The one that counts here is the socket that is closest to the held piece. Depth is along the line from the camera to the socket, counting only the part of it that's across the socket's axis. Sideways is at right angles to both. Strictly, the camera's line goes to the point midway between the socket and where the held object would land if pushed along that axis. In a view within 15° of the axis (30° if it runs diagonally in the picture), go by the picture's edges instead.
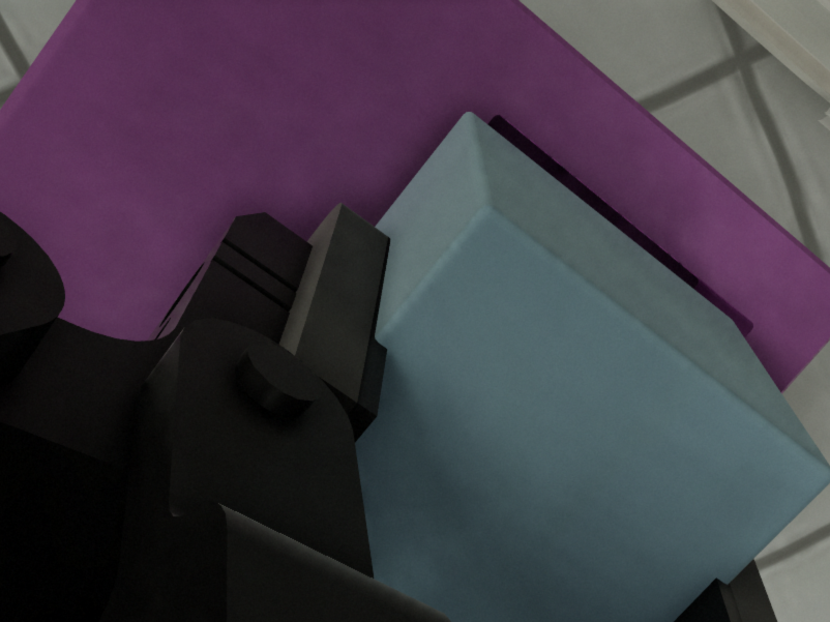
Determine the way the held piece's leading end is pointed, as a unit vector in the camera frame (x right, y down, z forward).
[-0.02, -0.40, 0.92]

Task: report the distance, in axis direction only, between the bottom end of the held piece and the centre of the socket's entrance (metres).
0.0051 m

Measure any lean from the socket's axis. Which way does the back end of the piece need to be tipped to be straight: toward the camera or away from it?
The back end needs to be tipped toward the camera.

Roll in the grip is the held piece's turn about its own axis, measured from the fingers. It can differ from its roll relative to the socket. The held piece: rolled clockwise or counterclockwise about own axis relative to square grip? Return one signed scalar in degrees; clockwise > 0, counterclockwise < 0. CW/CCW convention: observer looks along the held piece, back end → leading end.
1.0

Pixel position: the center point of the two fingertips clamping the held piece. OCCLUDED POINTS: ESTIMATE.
[469, 445]

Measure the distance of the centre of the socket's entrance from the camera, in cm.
13.7 cm

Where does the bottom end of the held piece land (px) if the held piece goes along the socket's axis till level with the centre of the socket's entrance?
[487, 335]

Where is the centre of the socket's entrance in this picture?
[520, 356]

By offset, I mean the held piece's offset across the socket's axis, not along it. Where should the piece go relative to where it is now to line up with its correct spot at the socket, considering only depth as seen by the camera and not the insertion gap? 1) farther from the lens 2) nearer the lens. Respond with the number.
1

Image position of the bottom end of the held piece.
[493, 349]

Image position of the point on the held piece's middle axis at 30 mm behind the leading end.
[514, 483]
